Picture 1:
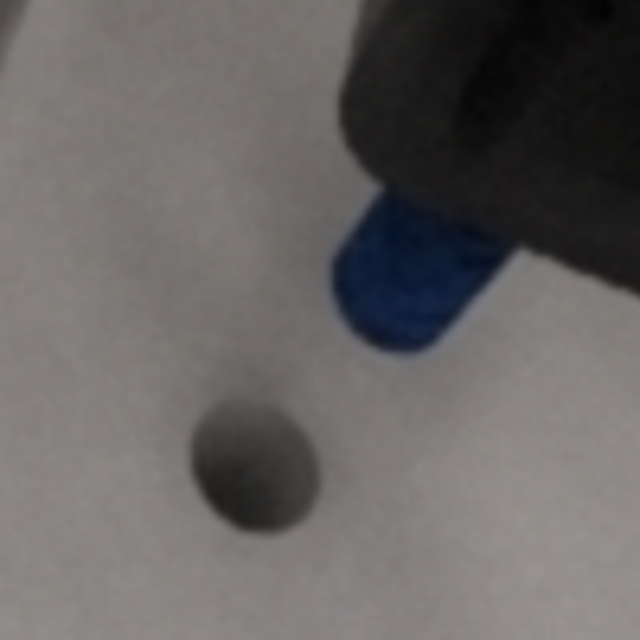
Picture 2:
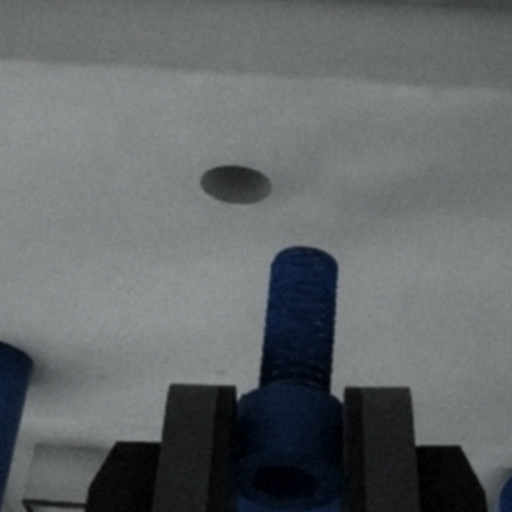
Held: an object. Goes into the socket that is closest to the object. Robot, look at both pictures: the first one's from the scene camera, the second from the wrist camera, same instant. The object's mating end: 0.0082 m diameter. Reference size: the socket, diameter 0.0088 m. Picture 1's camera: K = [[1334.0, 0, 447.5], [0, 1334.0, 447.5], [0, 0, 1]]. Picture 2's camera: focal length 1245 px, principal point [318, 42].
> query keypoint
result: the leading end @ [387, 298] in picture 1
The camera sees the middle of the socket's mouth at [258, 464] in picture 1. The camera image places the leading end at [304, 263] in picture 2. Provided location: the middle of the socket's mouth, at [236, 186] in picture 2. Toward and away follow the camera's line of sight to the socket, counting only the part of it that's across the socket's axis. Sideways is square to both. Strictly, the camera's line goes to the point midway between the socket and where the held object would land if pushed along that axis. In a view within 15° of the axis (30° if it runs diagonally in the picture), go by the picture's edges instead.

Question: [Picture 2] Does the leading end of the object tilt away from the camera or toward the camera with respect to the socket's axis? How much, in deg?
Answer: away, 9.6°

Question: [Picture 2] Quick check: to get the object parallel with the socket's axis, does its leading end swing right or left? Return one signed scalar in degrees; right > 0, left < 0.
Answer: -0.4

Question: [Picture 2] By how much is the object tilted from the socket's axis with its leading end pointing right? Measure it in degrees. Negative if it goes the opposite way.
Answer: 0.4

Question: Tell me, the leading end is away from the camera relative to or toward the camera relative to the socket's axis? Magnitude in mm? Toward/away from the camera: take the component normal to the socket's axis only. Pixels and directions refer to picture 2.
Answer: away, 1.5 mm

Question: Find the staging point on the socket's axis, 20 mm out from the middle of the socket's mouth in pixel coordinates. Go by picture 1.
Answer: [438, 329]

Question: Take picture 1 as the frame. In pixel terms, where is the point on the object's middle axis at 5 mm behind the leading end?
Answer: [420, 255]

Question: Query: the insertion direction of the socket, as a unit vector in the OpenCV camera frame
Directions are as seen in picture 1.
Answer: [-0.57, 0.35, 0.74]

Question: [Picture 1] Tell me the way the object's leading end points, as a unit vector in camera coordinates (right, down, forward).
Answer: [-0.42, 0.42, 0.80]

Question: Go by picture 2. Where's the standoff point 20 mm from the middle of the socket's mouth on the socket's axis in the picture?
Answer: [217, 334]

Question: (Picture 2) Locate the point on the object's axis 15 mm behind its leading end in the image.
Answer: [295, 370]

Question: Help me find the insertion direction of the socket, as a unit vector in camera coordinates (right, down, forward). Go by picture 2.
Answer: [0.07, -0.78, 0.62]

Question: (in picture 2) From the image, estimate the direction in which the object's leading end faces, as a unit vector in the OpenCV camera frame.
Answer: [0.06, -0.67, 0.74]

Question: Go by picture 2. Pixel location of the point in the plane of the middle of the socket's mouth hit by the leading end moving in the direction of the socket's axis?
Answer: [310, 200]

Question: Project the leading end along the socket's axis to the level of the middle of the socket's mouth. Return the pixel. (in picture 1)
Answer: [315, 357]
